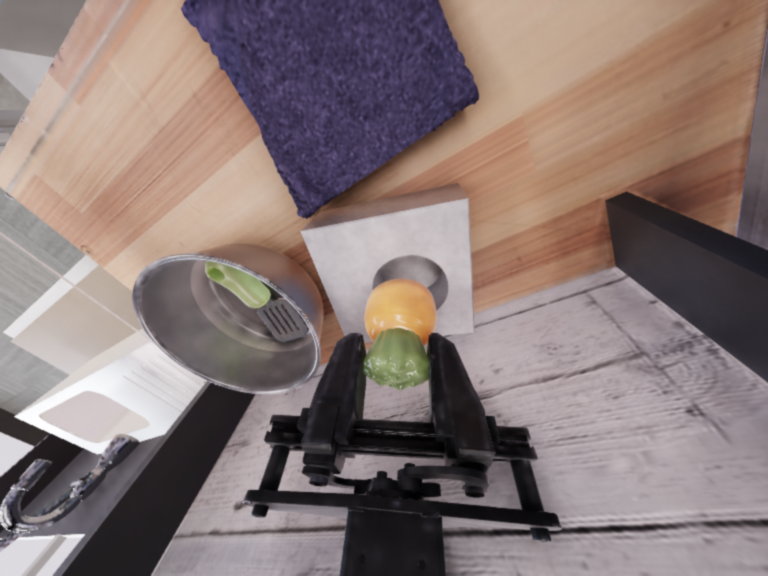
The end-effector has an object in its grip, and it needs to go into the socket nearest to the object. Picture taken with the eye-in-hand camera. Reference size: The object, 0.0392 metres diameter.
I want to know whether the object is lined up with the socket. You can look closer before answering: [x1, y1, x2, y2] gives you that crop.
[280, 230, 500, 450]
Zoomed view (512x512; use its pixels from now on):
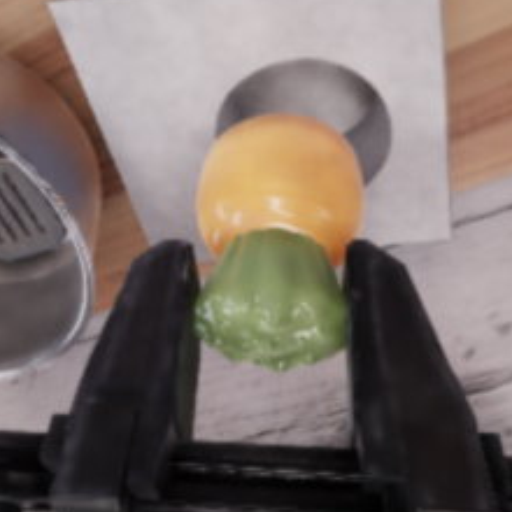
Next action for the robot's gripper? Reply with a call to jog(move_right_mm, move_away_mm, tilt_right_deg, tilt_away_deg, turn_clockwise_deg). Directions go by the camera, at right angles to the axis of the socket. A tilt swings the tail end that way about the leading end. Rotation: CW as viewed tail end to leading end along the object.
jog(4.4, -6.0, 0, -10, 0)
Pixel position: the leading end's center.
(282, 164)
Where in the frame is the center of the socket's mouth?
(301, 139)
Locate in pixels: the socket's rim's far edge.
(297, 207)
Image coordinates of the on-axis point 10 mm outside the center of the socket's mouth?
(301, 163)
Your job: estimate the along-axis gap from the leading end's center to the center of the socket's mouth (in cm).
0.3
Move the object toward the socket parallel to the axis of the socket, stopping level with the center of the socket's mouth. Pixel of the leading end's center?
(282, 157)
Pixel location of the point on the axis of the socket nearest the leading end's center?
(301, 145)
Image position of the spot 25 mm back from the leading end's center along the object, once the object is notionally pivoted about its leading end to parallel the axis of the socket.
(277, 233)
